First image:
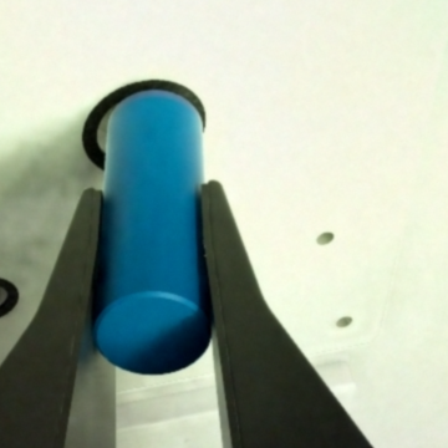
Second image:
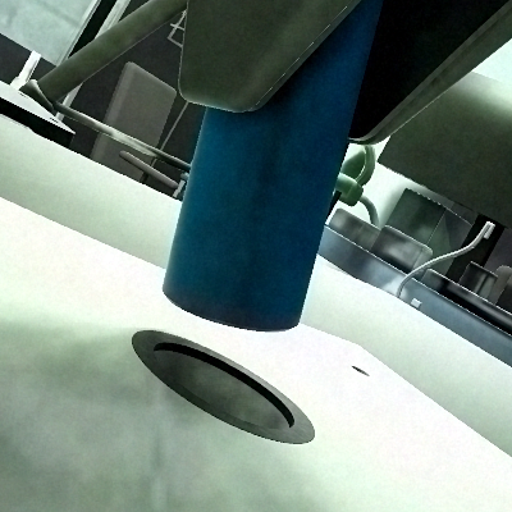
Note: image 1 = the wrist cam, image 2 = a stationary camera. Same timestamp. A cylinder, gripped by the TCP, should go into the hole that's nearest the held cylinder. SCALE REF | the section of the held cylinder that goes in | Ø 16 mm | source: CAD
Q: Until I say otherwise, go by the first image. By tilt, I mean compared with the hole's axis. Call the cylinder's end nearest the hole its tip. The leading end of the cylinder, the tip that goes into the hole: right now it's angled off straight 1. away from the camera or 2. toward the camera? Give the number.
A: 1

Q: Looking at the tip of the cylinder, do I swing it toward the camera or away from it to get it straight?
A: Toward

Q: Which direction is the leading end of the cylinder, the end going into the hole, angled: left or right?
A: right

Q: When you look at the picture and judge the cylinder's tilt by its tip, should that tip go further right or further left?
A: The tip should go further left.

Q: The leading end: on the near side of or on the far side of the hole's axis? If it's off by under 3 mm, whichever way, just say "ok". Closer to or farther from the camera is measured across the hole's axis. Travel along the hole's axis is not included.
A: near side
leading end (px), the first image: [155, 128]
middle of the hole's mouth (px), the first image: [144, 130]
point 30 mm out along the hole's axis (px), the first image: [186, 252]
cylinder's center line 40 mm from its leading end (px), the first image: [154, 291]
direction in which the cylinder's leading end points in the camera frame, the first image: [0.00, -0.63, 0.78]
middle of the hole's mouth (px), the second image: [224, 384]
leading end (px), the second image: [229, 309]
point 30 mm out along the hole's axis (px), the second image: [361, 142]
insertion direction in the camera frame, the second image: [-0.49, 0.87, -0.07]
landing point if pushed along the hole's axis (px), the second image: [202, 358]
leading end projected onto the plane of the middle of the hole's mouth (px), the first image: [146, 103]
